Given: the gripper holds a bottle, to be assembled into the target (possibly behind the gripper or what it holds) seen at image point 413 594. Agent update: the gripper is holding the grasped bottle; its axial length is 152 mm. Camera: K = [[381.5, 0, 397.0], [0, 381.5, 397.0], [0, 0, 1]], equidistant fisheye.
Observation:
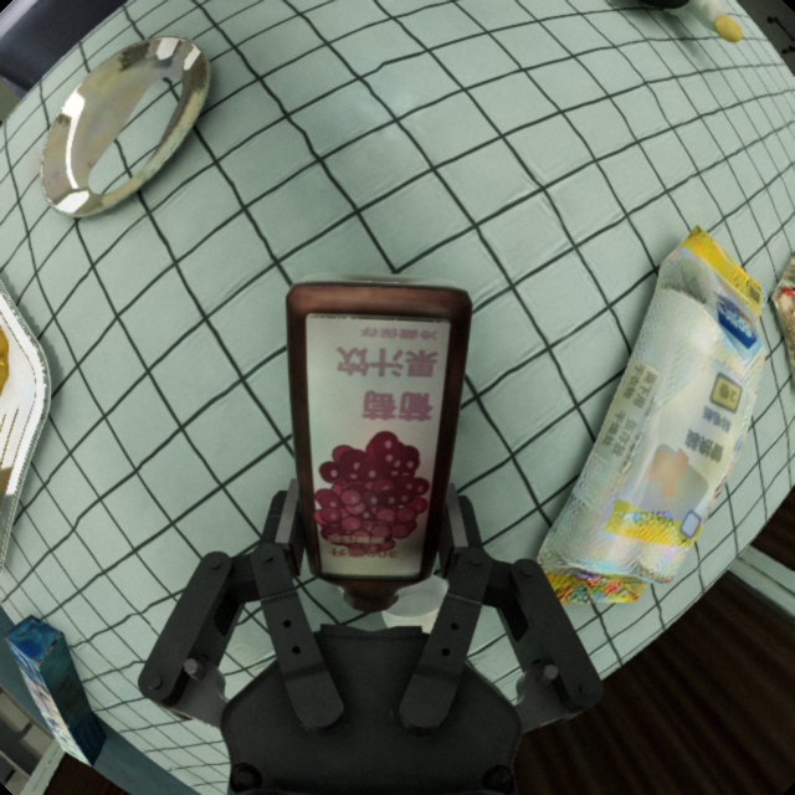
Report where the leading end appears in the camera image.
[370, 588]

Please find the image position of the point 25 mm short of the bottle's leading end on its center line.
[371, 558]

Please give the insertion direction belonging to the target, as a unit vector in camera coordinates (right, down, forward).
[0.18, 0.97, 0.15]

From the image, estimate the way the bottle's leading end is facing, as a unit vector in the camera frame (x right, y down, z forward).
[-0.05, 0.91, 0.41]

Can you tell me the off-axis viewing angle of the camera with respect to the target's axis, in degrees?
52

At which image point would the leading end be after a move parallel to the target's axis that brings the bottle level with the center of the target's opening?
[373, 597]

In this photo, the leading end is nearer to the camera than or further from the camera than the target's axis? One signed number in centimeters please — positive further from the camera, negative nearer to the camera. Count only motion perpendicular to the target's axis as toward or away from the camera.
0.47

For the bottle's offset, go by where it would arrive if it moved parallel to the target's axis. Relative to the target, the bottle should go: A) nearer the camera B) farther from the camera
A

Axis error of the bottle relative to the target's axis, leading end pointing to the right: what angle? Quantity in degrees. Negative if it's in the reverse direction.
-11

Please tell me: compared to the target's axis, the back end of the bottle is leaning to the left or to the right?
right

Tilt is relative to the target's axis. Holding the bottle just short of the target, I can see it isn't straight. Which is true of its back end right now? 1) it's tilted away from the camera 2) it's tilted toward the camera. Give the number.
2

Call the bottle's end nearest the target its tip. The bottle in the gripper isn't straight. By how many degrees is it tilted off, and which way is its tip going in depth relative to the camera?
18°, tip away from the camera
